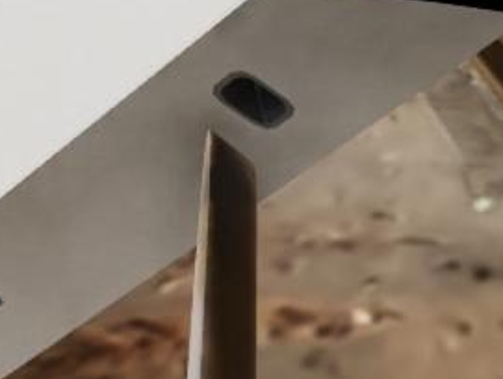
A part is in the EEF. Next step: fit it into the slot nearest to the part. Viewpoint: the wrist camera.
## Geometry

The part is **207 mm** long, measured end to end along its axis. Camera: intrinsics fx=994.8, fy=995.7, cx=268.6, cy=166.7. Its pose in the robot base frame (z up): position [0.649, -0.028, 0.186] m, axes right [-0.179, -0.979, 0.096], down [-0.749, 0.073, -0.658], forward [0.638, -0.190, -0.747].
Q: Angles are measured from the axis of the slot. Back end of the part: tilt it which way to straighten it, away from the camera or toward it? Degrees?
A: Away from the camera, 2°
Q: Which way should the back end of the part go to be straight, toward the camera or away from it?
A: Away from the camera, by 2°.
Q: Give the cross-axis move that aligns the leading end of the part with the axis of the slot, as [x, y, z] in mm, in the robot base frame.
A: [0.0, -4.3, 0.3]
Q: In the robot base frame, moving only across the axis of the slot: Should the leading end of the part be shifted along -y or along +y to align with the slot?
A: -y
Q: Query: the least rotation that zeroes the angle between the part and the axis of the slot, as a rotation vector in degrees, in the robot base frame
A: [0, 0, 11]
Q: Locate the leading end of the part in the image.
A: (232, 148)
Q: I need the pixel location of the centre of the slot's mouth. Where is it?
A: (254, 101)
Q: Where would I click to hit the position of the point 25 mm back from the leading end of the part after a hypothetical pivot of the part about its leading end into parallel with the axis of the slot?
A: (266, 311)
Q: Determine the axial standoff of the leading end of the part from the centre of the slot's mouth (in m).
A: 0.0080 m
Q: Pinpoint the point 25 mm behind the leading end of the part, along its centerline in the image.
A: (225, 311)
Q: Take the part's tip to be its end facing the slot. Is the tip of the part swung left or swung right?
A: It's swung right.
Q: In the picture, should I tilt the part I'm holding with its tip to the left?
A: Yes
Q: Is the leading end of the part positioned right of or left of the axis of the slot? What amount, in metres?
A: Left, 0.0043 m
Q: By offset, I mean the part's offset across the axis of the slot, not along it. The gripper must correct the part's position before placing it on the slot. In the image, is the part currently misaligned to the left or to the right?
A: To the left
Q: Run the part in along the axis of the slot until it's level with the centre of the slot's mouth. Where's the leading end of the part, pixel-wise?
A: (222, 104)
